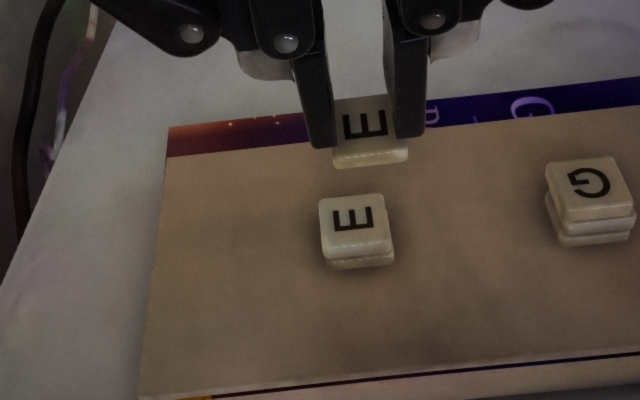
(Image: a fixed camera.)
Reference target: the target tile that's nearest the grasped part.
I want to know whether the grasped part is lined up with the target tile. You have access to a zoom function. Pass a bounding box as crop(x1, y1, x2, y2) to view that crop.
crop(250, 80, 490, 320)
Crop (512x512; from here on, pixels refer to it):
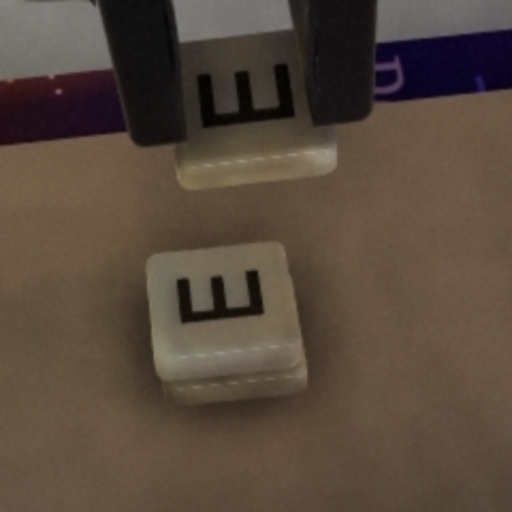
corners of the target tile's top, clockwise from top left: x=144, y=251, x=283, y=236, x=301, y=344, x=153, y=360
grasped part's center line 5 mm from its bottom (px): x=248, y=94
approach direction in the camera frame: [0.09, 0.67, 0.73]
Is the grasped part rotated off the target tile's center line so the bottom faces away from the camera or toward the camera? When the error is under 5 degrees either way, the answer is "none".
away
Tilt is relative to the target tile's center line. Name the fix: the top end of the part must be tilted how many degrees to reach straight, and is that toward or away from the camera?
13 degrees away from the camera
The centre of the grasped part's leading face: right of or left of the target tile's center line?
right
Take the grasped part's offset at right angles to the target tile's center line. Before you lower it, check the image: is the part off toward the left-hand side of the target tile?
No
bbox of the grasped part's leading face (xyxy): [166, 47, 338, 193]
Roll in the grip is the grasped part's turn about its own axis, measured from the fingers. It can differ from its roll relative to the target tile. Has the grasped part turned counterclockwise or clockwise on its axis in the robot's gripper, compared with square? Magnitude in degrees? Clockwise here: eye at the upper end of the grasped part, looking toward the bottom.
clockwise, 1 degree
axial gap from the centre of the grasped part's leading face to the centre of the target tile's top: 27 mm
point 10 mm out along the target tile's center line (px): x=215, y=245
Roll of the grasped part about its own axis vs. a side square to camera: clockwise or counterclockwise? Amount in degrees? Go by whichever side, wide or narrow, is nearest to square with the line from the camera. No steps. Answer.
counterclockwise, 2 degrees
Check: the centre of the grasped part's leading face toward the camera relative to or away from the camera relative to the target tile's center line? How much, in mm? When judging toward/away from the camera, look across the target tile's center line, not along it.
away, 5 mm
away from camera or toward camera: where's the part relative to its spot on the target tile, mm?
away from camera, 5 mm
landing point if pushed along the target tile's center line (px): x=259, y=266
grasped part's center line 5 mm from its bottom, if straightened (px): x=248, y=87
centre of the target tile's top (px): x=220, y=296
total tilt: 13 degrees
